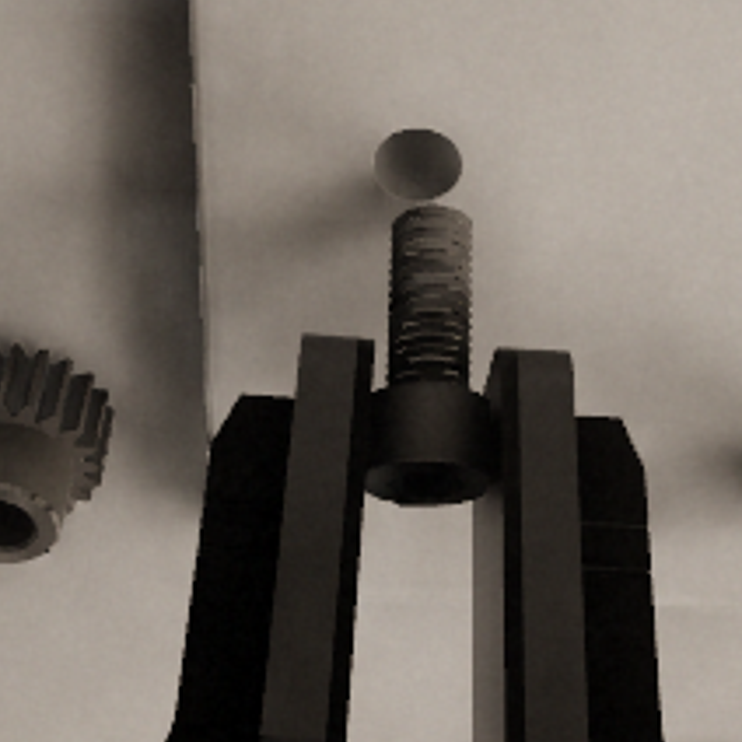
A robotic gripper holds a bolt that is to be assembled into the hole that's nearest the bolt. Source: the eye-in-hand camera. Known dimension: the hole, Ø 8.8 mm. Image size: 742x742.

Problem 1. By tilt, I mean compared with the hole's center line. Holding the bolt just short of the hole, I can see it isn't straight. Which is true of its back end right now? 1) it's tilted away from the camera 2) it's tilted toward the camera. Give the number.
1
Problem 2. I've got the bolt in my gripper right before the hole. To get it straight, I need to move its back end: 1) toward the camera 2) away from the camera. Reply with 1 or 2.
1
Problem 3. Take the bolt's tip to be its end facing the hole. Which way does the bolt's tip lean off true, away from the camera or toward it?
Toward
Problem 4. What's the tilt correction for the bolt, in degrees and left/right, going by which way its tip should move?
3° left
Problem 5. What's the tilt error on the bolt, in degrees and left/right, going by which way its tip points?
3° right
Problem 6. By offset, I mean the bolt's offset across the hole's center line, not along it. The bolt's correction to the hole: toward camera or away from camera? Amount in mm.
Toward camera, 3.2 mm.
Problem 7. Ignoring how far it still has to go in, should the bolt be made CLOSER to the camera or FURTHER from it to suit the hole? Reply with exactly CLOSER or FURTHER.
CLOSER
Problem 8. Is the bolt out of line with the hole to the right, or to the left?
right
